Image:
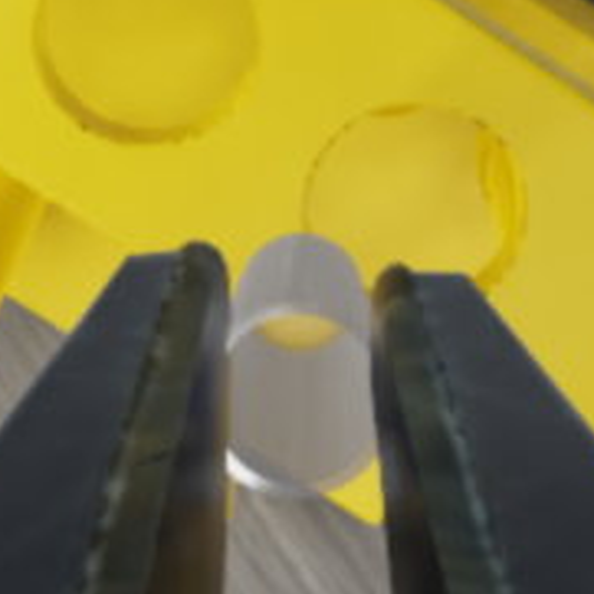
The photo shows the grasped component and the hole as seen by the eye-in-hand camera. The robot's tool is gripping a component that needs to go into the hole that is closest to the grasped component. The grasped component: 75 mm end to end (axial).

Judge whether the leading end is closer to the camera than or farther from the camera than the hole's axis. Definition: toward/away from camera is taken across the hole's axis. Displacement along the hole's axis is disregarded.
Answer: farther
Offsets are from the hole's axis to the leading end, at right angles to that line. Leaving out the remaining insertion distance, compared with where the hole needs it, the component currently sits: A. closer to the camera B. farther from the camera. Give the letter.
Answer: B
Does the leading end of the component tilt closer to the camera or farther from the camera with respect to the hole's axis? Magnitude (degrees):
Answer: 12° farther
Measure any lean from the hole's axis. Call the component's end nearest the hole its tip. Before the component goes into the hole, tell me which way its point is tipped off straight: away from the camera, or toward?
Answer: Away
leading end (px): (301, 291)
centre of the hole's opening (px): (415, 211)
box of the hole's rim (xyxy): [306, 105, 524, 316]
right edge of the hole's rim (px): (524, 202)
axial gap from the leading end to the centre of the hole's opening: 15.6 mm
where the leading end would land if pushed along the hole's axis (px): (301, 245)
